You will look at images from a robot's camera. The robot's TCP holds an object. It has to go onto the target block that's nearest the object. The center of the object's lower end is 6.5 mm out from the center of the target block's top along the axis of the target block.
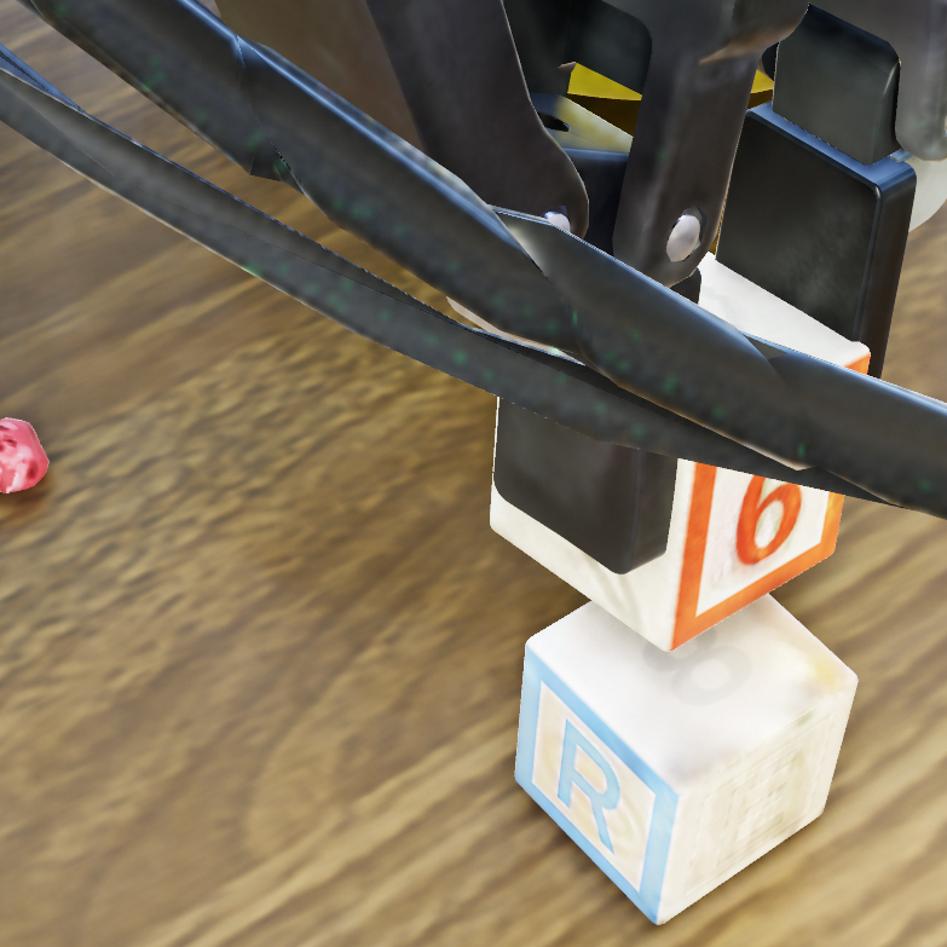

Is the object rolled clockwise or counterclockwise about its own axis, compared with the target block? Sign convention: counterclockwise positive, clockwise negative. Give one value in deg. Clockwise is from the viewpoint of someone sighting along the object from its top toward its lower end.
4
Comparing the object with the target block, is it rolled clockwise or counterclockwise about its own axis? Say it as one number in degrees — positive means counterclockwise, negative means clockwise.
4
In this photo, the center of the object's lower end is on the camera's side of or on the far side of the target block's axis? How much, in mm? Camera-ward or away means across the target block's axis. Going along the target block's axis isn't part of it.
far side, 11.4 mm
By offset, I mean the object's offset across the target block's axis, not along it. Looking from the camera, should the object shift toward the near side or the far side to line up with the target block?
Near side
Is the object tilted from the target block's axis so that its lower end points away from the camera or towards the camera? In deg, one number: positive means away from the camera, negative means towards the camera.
-11
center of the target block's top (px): (693, 657)
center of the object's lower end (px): (662, 542)
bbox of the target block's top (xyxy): [520, 527, 865, 797]
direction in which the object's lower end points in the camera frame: [-0.11, 0.74, 0.67]
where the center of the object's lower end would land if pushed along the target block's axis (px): (658, 578)
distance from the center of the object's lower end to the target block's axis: 12.6 mm
